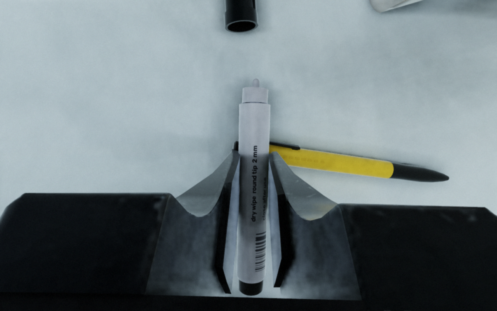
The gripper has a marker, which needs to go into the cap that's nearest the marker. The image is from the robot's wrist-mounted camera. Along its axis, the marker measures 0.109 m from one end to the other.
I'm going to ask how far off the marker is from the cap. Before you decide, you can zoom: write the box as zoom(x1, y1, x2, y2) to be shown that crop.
zoom(130, 0, 330, 200)
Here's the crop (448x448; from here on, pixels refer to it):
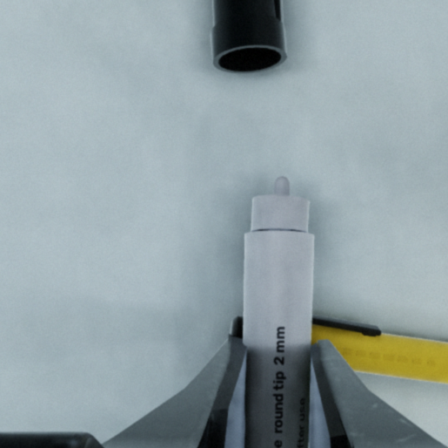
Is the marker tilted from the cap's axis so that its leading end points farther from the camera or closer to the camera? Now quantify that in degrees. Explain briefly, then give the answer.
Leading end at (282, 175)
50 mm back along its center line: (277, 398)
If it were straight, that would be at (301, 396)
The difference has a component of 1.2 px closer to the camera
At about 0.75 px/mm, that's 1.2 / 0.75 = 1.6 mm
Its rear end leans asin(1.6 / 50) = 2° that way, so its leading end points farther from the camera
So: Farther, 2 deg
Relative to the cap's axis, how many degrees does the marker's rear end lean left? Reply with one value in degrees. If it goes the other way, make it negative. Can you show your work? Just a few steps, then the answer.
Leading end at (282, 175)
50 mm back along its center line: (277, 398)
If it were straight, that would be at (301, 396)
The difference has a component of 23.8 px left
At about 4.36 px/mm, that's 23.8 / 4.36 = 5.5 mm
Its rear end leans asin(5.5 / 50) = 6° that way, so its leading end points right
So: 6
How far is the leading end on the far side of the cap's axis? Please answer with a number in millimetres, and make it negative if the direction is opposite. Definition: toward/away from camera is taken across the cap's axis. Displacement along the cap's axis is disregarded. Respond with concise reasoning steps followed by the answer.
Leading end at (282, 175), cap at (249, 60)
Gap along the axis ≈ 26.0 mm
Pushed straight in, it lands at (272, 55)
Its miss has a component of 2.6 px closer to the camera
Scale that way ≈ 1.68 px/mm
Offset = 2.6 / 1.68 = 1.5 mm
So: -1.5
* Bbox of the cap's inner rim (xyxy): [218, 47, 281, 71]
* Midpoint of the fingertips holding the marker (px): (276, 334)
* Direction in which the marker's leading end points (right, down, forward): [0.02, -1.00, -0.06]
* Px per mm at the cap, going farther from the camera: 1.7
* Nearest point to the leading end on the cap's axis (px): (260, 179)
